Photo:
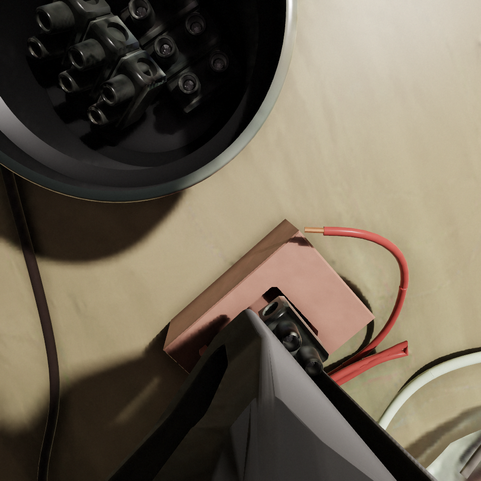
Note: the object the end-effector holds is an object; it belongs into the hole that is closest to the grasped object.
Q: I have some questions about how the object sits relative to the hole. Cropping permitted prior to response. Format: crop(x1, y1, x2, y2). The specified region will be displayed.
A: crop(130, 190, 370, 430)
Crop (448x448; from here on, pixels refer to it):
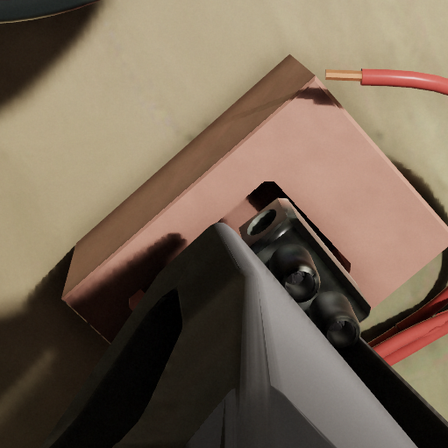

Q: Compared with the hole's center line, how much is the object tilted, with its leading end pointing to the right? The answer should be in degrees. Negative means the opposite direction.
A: -1

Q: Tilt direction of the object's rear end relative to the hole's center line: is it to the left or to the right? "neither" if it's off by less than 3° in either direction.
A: neither

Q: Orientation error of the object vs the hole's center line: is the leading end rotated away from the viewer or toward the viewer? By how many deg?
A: 0°

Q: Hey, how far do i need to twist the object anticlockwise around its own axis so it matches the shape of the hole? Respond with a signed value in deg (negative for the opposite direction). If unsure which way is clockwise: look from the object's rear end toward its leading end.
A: 4

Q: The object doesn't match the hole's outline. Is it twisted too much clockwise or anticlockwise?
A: clockwise

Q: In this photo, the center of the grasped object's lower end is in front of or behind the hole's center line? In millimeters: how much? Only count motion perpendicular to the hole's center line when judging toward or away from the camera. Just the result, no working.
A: in front, 1.8 mm

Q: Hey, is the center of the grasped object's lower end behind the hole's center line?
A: no
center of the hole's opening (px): [240, 285]
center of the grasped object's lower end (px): [244, 296]
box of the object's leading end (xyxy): [128, 191, 357, 395]
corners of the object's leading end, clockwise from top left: [128, 309], [281, 191], [357, 283], [208, 395]
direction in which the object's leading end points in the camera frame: [-0.08, -0.22, 0.97]
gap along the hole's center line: 6.9 mm
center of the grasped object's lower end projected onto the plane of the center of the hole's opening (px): [239, 276]
